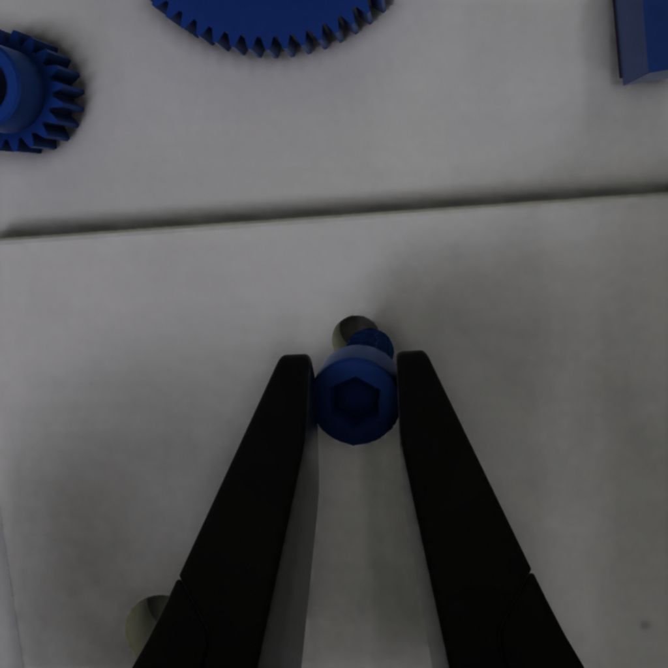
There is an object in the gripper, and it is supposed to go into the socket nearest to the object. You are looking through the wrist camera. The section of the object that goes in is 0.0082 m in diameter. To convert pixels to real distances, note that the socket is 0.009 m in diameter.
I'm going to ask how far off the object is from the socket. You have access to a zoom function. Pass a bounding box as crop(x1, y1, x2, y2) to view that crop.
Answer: crop(290, 290, 430, 430)
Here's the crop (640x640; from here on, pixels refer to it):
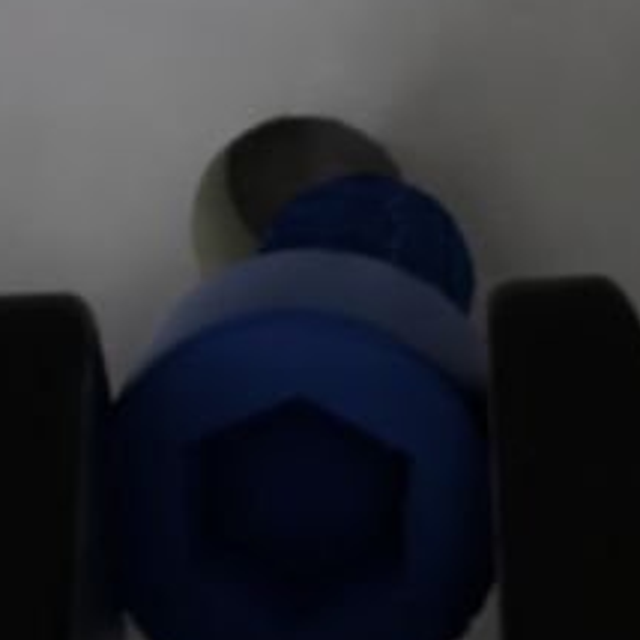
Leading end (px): [365, 276]
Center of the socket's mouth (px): [304, 227]
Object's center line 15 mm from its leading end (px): [331, 391]
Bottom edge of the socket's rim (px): [303, 335]
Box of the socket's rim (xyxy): [193, 117, 414, 335]
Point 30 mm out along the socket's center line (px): [235, 396]
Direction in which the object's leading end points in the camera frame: [0.12, -0.24, 0.96]
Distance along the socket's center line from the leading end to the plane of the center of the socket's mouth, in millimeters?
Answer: Hard to tell when looking along the axis: roughly 3 to 19 mm. A side view would settle it.
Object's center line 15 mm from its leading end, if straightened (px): [339, 363]
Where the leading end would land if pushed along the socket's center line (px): [379, 228]
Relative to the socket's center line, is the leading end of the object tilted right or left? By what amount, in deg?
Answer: 1° right
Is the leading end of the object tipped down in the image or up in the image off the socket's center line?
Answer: Up
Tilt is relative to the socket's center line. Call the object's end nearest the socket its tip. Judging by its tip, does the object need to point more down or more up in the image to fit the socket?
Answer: down
